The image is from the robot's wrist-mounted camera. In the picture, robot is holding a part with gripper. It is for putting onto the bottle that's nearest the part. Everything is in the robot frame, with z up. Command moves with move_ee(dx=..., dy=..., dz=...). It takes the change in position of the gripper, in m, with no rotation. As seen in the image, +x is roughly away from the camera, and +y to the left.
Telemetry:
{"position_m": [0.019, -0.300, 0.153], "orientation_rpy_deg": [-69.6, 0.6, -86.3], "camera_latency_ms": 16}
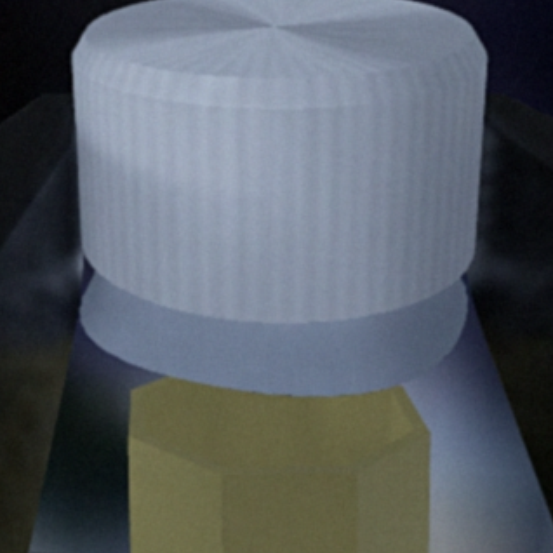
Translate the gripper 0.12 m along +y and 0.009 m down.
move_ee(dx=0.000, dy=0.120, dz=-0.009)
